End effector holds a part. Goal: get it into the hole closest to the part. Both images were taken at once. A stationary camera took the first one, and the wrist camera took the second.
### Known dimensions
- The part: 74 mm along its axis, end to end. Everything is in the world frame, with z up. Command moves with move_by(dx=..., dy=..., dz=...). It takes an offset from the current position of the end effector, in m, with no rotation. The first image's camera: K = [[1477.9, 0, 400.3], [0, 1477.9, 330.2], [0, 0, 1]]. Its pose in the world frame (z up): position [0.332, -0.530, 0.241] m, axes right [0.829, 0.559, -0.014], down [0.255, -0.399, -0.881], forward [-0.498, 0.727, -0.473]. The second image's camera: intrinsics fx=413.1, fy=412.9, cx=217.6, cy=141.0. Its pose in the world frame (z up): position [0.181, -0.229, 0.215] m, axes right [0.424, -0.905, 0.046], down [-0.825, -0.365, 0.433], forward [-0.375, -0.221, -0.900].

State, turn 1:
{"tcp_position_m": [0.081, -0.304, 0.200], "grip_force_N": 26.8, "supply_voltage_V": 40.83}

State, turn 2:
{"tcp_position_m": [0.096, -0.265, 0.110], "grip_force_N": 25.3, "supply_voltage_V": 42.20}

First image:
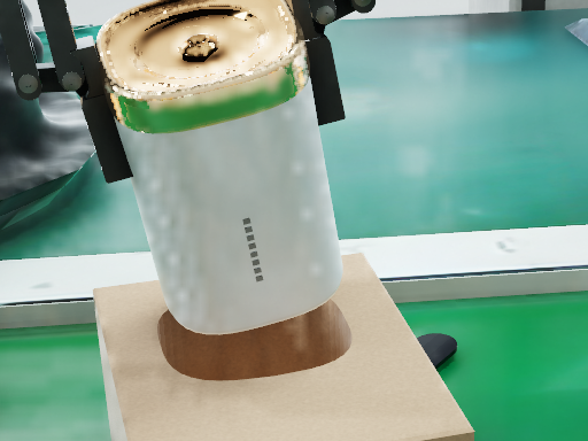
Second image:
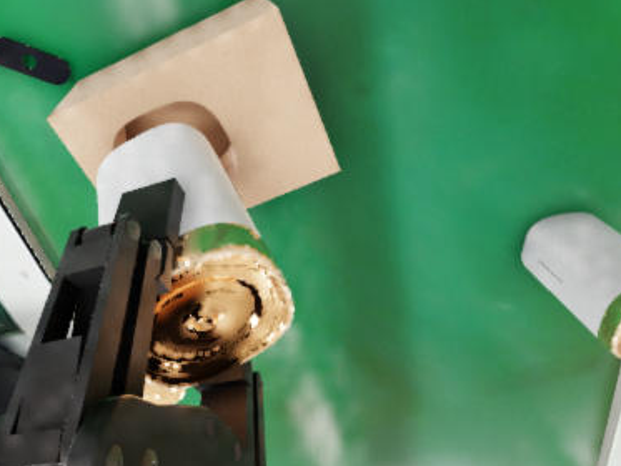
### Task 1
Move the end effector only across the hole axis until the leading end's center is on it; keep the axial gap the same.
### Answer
move_by(dx=0.003, dy=-0.004, dz=0.000)

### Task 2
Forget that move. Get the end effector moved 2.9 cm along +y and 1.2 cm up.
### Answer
move_by(dx=0.000, dy=0.029, dz=0.012)
